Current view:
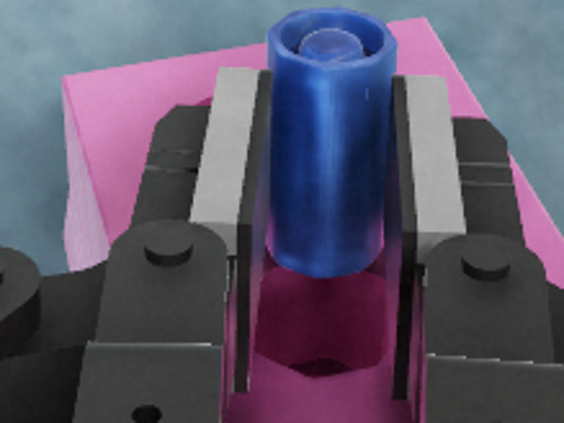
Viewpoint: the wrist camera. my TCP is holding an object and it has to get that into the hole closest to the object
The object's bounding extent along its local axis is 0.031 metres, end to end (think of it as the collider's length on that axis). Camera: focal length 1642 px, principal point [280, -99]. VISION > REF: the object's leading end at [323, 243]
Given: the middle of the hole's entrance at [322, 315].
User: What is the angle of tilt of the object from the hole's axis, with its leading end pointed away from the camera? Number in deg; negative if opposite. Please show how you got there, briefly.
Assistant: If it were straight, the object would be seen about 47° from end-on
It's seen about 55° from end-on
Its rear end leans 55 - 47 = 8° farther from the camera, so its leading end points closer to the camera
Answer: -8
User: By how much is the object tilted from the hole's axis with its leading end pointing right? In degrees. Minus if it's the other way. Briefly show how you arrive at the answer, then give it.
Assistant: Leading end at [323, 243]
30 mm back along its center line: [332, 43]
If it were straight, that would be at [329, 60]
The difference has a component of 2.8 px right
At about 8.09 px/mm, that's 2.8 / 8.09 = 0.3 mm
Its rear end leans asin(0.3 / 30) = 1° that way, so its leading end points left
Answer: -1
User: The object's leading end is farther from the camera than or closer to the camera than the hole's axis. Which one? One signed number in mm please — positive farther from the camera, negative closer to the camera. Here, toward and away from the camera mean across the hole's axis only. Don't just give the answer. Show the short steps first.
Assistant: Leading end at [323, 243], hole at [322, 315]
Gap along the axis ≈ 1.4 mm
Pushed straight in, it lands at [323, 251]
Its miss has a component of 63.6 px farther from the camera
Scale that way ≈ 5.54 px/mm
Offset = 63.6 / 5.54 = 11.5 mm
Answer: +11.5
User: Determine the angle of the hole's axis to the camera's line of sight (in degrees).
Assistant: 45
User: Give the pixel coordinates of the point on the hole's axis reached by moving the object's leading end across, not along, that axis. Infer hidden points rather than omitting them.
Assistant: [322, 307]
